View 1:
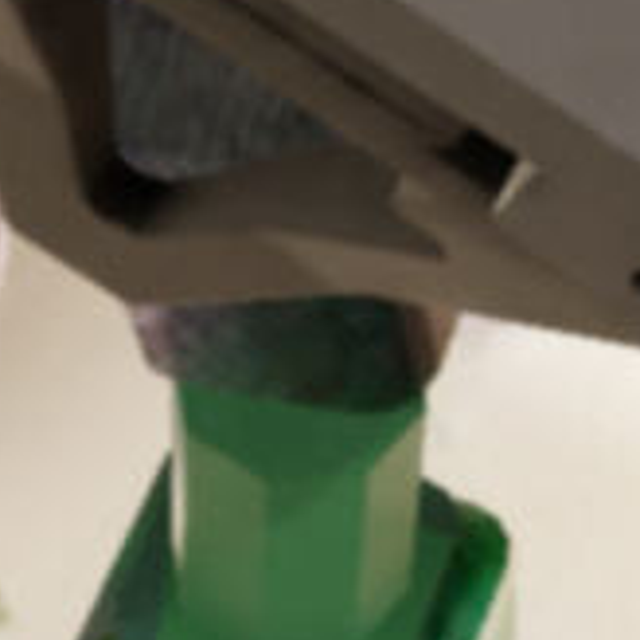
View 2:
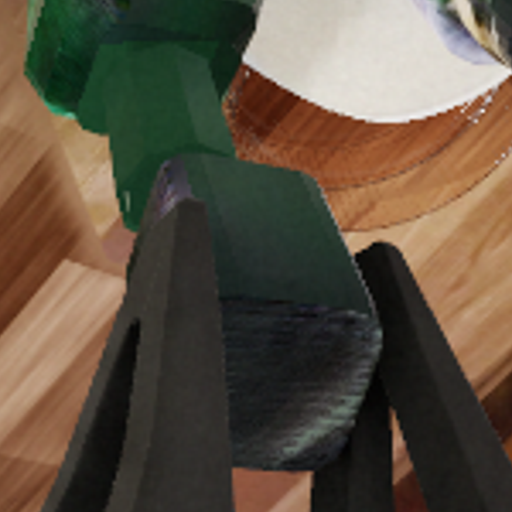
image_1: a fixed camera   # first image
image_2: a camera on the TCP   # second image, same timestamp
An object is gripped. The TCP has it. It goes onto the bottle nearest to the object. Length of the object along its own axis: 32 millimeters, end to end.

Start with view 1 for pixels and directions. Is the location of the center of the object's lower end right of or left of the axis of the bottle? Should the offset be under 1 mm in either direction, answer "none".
right
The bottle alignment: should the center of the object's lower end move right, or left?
left
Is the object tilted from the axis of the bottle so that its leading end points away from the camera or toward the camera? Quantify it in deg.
2° away
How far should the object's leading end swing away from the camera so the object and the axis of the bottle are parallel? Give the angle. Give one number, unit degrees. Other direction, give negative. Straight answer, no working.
-2
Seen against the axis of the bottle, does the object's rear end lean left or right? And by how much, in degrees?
13° left
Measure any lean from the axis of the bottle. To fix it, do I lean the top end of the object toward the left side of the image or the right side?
Right side
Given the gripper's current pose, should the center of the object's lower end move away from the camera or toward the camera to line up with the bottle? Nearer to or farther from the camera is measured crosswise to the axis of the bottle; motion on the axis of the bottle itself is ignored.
toward
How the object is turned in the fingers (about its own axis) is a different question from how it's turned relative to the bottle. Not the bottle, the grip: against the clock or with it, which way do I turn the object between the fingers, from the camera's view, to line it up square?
with
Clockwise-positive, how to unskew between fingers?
+5°
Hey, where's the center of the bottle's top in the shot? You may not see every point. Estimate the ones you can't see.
(299, 378)
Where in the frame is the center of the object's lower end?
(320, 262)
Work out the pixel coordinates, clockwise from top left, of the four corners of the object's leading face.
(229, 111), (521, 155), (419, 425), (116, 371)
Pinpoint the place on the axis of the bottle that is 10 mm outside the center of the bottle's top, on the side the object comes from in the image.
(303, 309)
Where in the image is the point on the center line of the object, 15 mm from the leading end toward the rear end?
(288, 156)
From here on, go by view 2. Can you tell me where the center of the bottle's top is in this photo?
(181, 194)
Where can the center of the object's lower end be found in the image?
(225, 236)
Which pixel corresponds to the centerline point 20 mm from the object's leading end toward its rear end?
(249, 321)
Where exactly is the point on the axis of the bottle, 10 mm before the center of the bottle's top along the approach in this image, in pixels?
(191, 239)
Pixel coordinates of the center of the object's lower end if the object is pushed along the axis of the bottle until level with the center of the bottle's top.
(214, 195)
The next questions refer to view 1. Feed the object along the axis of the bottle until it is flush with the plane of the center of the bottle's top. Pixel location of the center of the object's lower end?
(317, 327)
